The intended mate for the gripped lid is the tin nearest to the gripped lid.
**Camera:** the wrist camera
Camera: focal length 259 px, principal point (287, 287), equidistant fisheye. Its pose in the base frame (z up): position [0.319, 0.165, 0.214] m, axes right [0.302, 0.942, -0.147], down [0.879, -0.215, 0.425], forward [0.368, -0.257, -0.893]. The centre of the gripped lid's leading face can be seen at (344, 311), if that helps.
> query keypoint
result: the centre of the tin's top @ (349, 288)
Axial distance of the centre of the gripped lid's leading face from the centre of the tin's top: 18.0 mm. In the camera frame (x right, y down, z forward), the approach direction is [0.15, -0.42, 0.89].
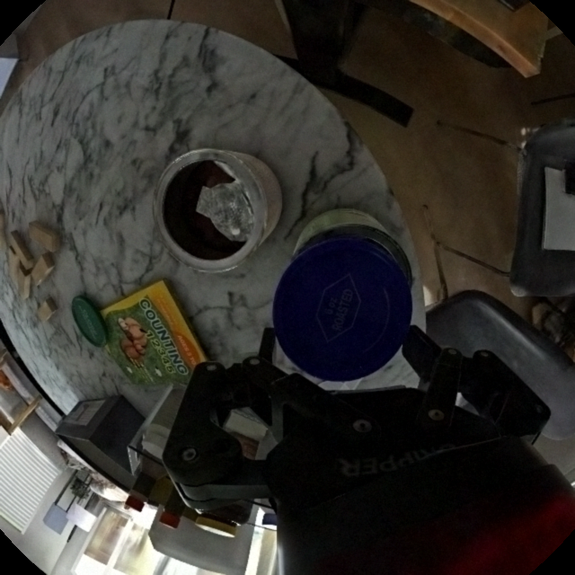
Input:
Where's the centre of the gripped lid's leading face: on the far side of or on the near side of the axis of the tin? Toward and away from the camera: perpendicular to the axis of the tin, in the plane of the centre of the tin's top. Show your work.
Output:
Leading end at (344, 311), tin at (349, 288)
Gap along the axis ≈ 18.0 mm
Pushed straight on, it lands at (343, 297)
Its miss has a component of 8.8 px to the far side
Scale that way ≈ 1.36 px/mm
Offset = 8.8 / 1.36 = 6.5 mm
Answer: far side
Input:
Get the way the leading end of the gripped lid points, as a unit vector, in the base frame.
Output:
[0.29, -0.28, -0.92]
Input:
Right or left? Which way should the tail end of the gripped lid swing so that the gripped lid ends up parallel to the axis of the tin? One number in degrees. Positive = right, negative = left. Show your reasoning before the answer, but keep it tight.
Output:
Leading end at (344, 311)
10 mm back along its center line: (349, 314)
If it were straight, that would be at (345, 320)
The difference has a component of 4.4 px right
At about 1.75 px/mm, that's 4.4 / 1.75 = 2.5 mm
Its tail end leans asin(2.5 / 10) = 14° that way, so its leading end points left
Answer: -14
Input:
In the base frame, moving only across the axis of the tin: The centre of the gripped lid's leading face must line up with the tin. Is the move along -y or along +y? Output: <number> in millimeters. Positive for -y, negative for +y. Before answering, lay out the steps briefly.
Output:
Move right ≈ 5.0 mm, along [0.09, 1.00, 0.00]
Move to the far side ≈ -6.5 mm, along [1.00, -0.09, 0.00]
y: 5.0 × 1.0 + -6.5 × -0.09 = 5.6 mm
Answer: -5.6
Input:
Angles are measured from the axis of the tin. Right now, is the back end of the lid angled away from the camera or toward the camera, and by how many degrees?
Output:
Toward the camera, 19 degrees
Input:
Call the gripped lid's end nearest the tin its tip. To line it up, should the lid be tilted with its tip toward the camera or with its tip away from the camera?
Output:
Tilt it 19° with its tip toward the camera.
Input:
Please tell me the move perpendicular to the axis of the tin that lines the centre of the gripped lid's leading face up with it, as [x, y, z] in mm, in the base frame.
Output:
[-6.0, 5.6, 0.0]
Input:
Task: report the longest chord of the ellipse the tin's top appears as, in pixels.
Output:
128
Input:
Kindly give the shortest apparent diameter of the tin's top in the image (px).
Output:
116
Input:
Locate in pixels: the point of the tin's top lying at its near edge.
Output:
(340, 223)
